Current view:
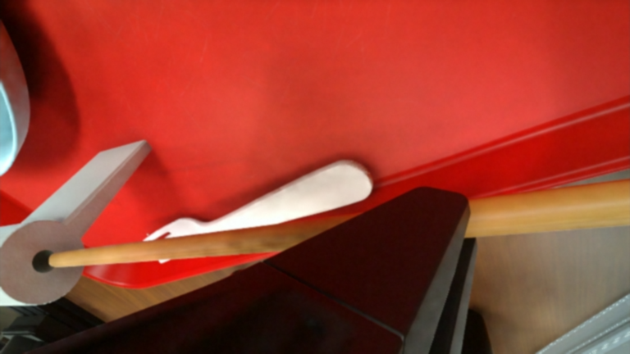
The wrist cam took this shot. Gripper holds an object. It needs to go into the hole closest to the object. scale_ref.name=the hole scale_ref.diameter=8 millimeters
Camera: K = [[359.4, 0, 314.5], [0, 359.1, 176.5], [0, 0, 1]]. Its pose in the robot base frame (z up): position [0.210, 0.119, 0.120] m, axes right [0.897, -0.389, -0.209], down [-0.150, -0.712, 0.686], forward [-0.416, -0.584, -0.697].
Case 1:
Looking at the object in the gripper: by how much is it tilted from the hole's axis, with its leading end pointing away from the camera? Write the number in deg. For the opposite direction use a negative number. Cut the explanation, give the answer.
-0.5
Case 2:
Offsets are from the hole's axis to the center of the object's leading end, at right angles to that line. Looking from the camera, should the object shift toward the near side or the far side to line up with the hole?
Near side
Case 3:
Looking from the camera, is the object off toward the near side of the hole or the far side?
Far side
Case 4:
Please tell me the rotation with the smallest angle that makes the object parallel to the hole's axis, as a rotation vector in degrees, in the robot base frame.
[0, -1, 0]
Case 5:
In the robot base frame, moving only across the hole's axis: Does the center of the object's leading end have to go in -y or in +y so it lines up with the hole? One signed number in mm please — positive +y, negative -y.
1.4
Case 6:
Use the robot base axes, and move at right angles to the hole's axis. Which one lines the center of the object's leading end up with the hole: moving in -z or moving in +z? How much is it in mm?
1.4 mm +z
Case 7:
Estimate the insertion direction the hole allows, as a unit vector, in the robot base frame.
[-1.00, 0.00, 0.00]
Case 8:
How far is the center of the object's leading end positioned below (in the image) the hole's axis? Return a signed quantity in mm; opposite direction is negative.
-0.2
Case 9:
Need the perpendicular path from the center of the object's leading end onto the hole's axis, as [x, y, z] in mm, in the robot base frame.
[0.0, 1.4, 1.4]
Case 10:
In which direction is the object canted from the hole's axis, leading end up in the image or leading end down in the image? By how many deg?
0.4° down
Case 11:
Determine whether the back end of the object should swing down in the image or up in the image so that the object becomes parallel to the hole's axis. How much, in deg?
0.4° down
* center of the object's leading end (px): [55, 259]
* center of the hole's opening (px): [44, 261]
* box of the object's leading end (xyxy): [47, 252, 62, 267]
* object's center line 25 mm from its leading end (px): [101, 255]
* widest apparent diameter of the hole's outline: 26 px
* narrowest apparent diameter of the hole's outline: 22 px
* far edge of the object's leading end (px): [62, 259]
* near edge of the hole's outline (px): [31, 262]
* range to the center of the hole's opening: 16.2 cm
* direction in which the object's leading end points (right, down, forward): [-0.90, 0.16, 0.41]
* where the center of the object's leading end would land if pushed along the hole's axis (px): [51, 260]
